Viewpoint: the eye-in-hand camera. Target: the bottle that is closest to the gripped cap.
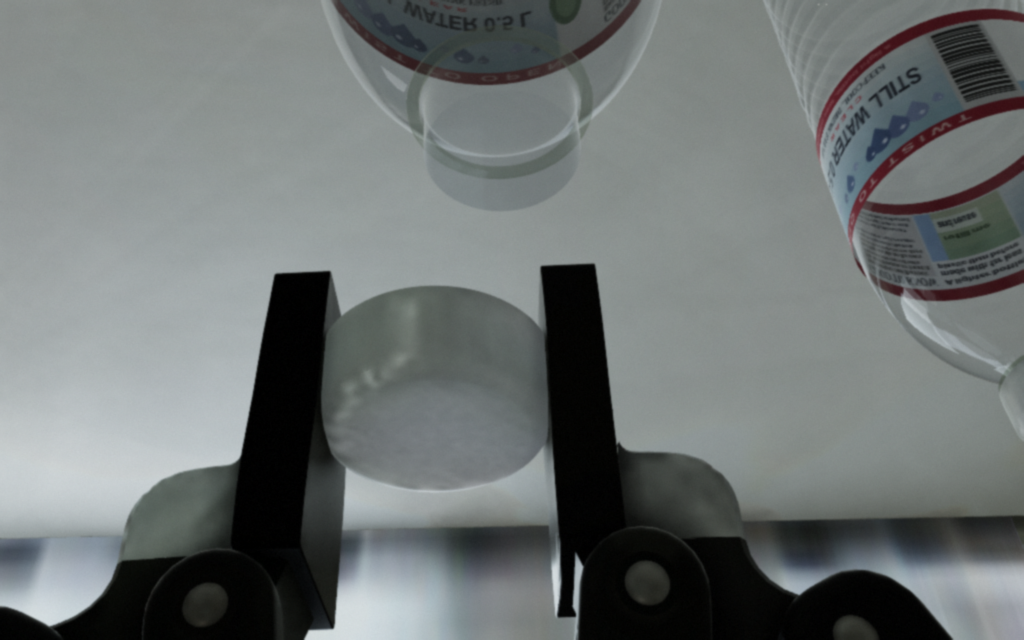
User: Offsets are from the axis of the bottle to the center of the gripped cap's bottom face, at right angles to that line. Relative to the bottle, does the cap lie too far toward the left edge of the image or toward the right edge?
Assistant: It lies too far toward the left edge.

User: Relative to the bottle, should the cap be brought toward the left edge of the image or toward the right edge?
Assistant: It should be brought toward the right edge.

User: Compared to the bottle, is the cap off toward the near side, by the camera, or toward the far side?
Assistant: Toward the far side, 5.6 mm.

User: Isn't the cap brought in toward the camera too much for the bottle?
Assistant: No

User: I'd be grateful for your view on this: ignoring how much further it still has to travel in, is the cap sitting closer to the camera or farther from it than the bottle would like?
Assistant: farther
